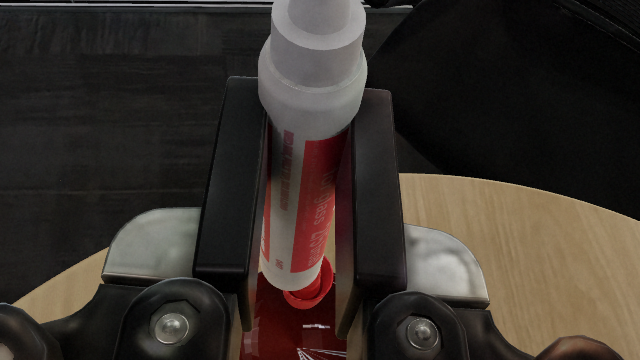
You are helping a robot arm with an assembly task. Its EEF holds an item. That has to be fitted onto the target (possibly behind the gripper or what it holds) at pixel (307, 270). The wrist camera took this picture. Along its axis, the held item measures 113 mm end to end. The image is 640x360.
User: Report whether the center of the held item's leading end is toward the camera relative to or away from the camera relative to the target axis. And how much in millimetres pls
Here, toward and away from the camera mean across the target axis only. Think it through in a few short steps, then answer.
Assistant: Bottom at (290, 262), target at (307, 270)
Gap along the axis ≈ 15.5 mm
Pushed straight on, it lands at (289, 276)
Its miss has a component of 8.5 px toward the camera
Scale that way ≈ 2.96 px/mm
Offset = 8.5 / 2.96 = 2.9 mm
So: Toward, 2.9 mm
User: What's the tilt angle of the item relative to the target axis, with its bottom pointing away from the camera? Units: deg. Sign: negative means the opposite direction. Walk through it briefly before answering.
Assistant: If it were straight, the item would be seen about 17° from end-on
It's seen about 19° from end-on
Its tail end leans 19 - 17 = 2° away from the camera, so its bottom points toward the camera
So: -2
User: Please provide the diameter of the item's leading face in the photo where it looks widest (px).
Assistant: 60 px
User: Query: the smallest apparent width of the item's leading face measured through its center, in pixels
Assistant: 57 px
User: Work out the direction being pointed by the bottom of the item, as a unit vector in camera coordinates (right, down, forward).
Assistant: [-0.09, 0.47, 0.88]
